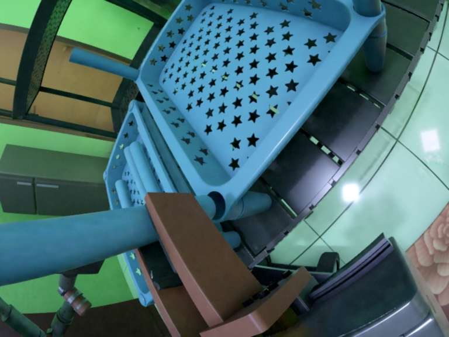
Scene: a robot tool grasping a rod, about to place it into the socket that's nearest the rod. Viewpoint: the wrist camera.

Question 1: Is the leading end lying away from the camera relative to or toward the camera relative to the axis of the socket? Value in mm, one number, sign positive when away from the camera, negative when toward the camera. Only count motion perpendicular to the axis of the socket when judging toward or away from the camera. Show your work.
Leading end at (206, 207), socket at (214, 205)
Gap along the axis ≈ 3.7 mm
Pushed straight in, it lands at (210, 207)
Its miss has a component of 4.2 px away from the camera
Scale that way ≈ 1.06 px/mm
Offset = 4.2 / 1.06 = 4.0 mm
Answer: 4.0

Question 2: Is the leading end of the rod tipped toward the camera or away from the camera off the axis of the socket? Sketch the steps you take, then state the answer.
Leading end at (206, 207)
50 mm back along its center line: (142, 225)
If it were straight, that would be at (136, 210)
The difference has a component of 4.5 px toward the camera
At about 0.81 px/mm, that's 4.5 / 0.81 = 5.6 mm
Its tail end leans asin(5.6 / 50) = 6° that way, so its leading end points away from the camera
Answer: away

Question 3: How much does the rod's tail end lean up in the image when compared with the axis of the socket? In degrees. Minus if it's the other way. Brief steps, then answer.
Leading end at (206, 207)
50 mm back along its center line: (142, 225)
If it were straight, that would be at (136, 210)
The difference has a component of 14.7 px down in the image
At about 2.01 px/mm, that's 14.7 / 2.01 = 7.3 mm
Its tail end leans asin(7.3 / 50) = 8° that way, so its leading end points up in the image
Answer: -8

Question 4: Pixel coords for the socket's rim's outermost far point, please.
(204, 206)

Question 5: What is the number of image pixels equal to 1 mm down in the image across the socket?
1.5

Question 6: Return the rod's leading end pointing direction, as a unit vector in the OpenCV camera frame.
[0.54, -0.03, 0.84]

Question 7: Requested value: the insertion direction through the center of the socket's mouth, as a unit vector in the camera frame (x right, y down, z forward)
[0.65, 0.10, 0.75]

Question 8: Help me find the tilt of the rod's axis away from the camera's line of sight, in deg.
40°

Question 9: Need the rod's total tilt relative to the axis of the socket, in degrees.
11°
